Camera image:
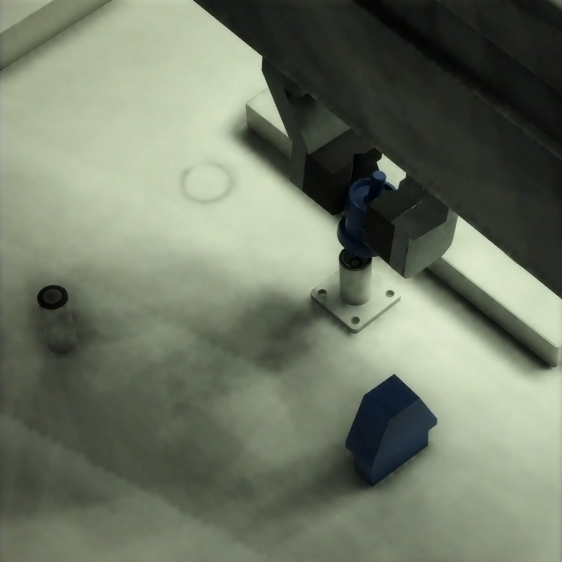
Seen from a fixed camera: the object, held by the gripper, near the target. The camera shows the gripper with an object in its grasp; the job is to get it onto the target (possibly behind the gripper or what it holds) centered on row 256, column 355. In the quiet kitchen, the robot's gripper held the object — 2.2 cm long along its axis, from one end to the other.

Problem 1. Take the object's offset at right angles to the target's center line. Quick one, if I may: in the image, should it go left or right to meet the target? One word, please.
left
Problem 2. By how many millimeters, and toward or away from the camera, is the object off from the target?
4.6 mm away from the camera.
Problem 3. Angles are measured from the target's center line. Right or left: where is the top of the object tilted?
right
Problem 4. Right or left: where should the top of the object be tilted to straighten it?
left
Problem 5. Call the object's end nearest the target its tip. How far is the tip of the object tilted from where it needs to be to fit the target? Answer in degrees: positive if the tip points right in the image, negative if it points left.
-9°
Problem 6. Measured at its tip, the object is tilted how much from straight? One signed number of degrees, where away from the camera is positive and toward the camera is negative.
-4°
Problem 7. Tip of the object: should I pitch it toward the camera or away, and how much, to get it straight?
Away, 4°
